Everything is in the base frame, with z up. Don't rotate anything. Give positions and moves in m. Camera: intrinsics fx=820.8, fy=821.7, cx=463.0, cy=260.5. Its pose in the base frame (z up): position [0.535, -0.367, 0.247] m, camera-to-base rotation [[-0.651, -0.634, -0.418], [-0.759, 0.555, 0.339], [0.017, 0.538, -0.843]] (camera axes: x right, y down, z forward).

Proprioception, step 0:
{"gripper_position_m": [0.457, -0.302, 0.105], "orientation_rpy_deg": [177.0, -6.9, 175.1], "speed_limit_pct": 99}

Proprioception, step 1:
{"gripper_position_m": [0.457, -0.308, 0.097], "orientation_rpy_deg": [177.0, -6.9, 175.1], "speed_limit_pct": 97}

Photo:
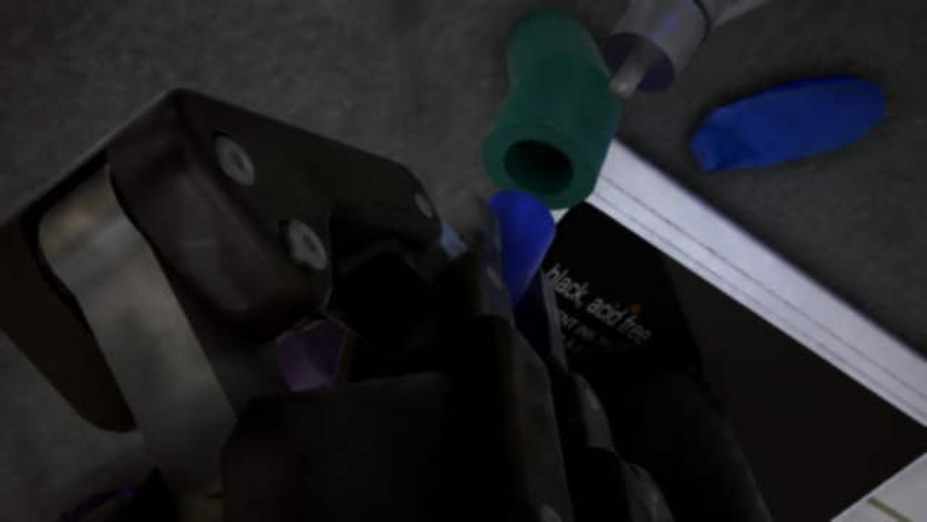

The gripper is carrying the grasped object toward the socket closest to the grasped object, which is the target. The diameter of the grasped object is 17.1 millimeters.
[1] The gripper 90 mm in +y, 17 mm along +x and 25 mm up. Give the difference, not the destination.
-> [0.017, 0.090, 0.025]

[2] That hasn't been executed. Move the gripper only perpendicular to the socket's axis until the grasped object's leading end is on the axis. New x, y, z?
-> [0.453, -0.301, 0.093]
